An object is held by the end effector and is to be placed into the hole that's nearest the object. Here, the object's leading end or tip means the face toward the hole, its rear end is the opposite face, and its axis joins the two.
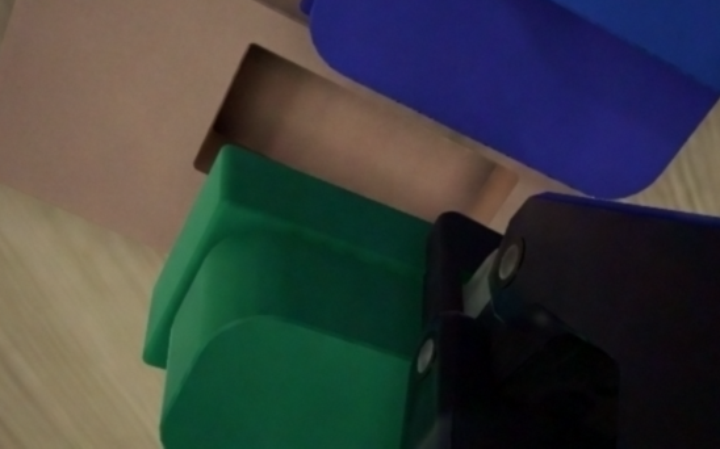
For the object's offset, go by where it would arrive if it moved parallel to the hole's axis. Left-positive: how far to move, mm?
3.2 mm

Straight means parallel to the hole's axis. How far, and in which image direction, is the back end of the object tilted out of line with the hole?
11° to the right

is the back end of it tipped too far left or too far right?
right
